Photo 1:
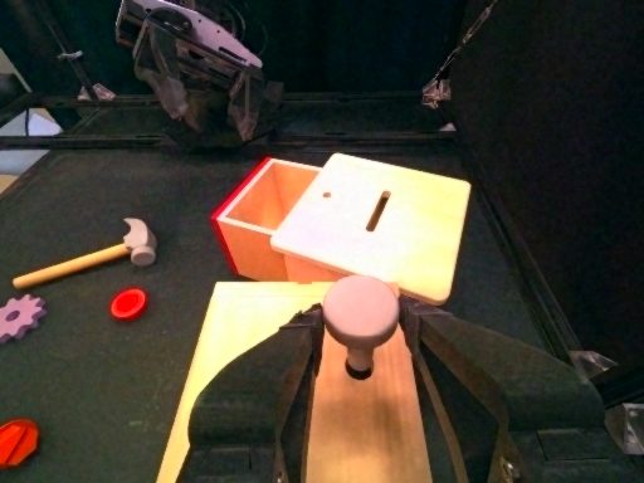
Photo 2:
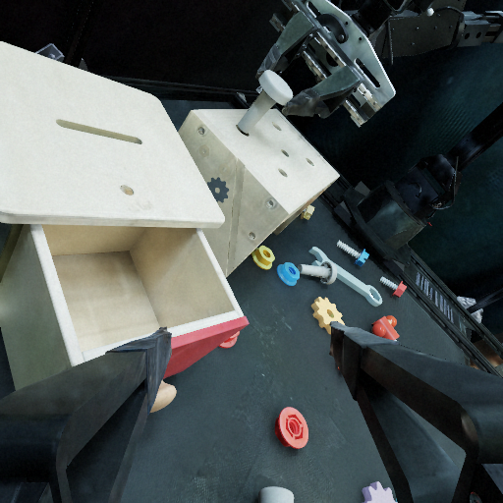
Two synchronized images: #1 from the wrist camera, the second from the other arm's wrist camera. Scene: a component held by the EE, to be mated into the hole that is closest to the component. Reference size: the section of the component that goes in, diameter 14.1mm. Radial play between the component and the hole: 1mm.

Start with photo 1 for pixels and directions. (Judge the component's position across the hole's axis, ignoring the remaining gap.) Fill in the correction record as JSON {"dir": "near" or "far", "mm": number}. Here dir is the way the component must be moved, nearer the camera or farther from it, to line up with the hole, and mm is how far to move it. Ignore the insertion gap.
{"dir": "near", "mm": 2.3}
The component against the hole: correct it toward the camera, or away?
toward the camera
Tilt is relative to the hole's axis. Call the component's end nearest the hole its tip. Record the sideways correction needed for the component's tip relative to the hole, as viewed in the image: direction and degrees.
Left, 4°
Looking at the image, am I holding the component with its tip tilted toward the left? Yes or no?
No
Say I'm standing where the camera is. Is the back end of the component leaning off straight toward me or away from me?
Away
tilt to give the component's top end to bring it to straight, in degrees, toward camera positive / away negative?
+2°
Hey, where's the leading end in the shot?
(360, 359)
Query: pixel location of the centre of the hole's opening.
(359, 364)
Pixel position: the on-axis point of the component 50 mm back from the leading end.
(360, 310)
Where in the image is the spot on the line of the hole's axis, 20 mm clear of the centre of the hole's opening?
(362, 350)
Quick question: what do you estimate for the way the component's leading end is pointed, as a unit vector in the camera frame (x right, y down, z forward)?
[0.08, 0.71, 0.70]
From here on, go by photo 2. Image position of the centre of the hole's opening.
(242, 130)
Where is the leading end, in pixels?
(243, 128)
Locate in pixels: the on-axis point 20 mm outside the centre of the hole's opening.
(254, 114)
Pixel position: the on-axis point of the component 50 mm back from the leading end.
(275, 88)
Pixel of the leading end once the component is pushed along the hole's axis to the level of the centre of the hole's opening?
(241, 130)
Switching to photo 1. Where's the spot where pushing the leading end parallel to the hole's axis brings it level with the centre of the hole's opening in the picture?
(359, 360)
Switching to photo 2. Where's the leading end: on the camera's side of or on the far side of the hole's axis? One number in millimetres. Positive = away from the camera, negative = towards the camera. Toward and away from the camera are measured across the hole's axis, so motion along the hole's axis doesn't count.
-2.1
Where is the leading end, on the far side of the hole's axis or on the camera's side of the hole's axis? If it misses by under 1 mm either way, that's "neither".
Camera's side
